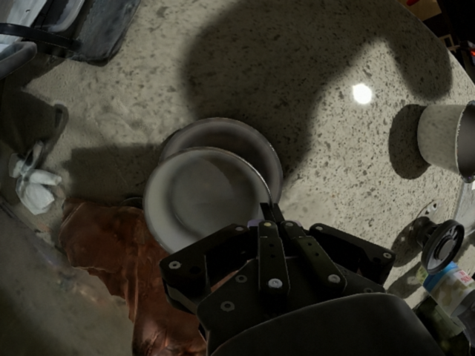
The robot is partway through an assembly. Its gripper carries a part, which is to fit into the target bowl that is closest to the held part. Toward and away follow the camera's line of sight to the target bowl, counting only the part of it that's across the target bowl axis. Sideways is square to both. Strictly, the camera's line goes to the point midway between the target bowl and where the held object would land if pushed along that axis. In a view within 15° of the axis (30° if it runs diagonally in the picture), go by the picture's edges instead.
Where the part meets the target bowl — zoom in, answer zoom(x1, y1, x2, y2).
zoom(70, 90, 300, 320)
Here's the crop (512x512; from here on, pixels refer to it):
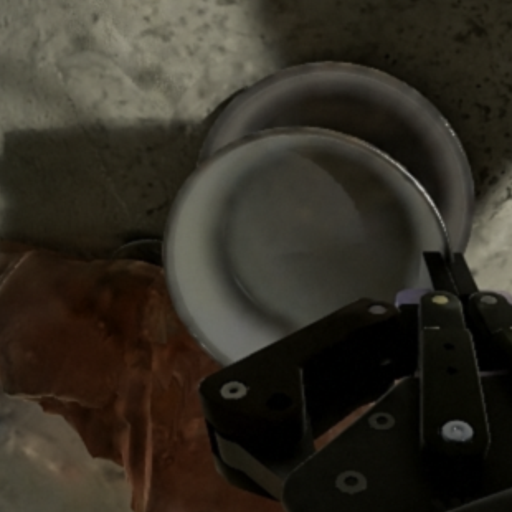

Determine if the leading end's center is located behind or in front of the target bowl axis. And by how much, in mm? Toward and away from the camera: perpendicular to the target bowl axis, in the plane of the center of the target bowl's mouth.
Behind, 12.7 mm

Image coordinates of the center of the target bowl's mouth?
(328, 210)

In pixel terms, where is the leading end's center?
(317, 241)

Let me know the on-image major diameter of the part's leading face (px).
200 px

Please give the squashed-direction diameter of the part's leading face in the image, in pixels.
185 px

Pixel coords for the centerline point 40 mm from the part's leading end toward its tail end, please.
(302, 279)

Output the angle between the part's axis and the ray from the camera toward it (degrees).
22°

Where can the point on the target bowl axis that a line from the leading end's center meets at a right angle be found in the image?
(326, 216)

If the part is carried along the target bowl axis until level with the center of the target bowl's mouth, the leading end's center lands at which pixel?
(320, 235)
